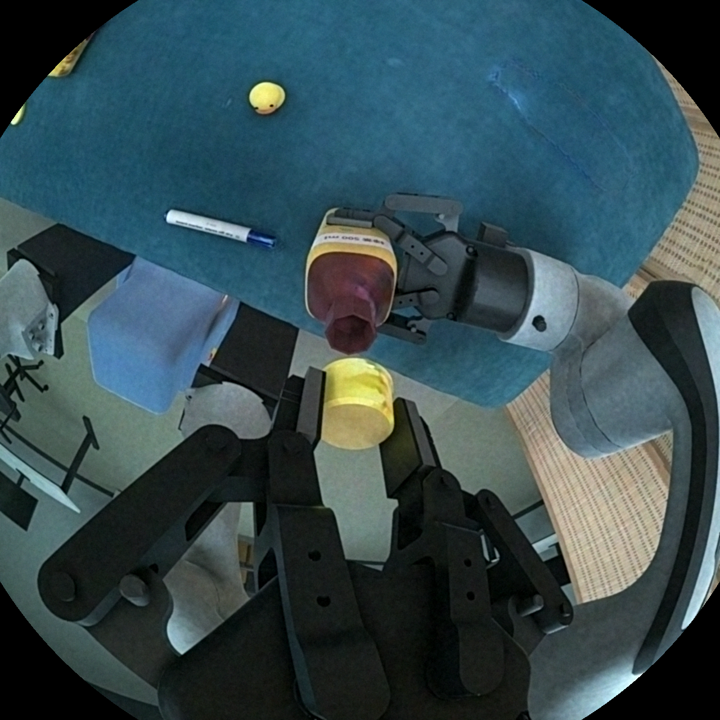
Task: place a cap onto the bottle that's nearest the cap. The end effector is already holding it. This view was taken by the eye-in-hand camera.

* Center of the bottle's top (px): [351, 335]
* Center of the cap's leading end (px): [354, 387]
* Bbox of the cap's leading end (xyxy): [315, 357, 393, 413]
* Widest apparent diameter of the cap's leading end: 77 px
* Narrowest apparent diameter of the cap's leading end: 56 px
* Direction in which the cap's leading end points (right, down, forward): [0.00, -0.61, 0.79]
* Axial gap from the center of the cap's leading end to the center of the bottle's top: 37.6 mm
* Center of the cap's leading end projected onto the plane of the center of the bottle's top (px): [353, 336]
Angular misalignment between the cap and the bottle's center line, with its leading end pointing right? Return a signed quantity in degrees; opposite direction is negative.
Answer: 2
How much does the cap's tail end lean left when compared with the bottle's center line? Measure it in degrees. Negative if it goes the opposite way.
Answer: 2
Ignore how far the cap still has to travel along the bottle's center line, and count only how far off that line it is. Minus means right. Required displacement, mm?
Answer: 1.2 mm
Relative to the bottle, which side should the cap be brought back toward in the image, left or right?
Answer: Left
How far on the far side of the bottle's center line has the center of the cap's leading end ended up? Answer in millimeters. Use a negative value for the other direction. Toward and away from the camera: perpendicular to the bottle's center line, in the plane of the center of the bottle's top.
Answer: 1.1
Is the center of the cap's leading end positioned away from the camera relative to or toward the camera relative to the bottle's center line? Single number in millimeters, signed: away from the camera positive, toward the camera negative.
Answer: 1.1
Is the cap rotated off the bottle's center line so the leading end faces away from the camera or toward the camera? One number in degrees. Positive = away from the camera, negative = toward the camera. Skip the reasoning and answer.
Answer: 2
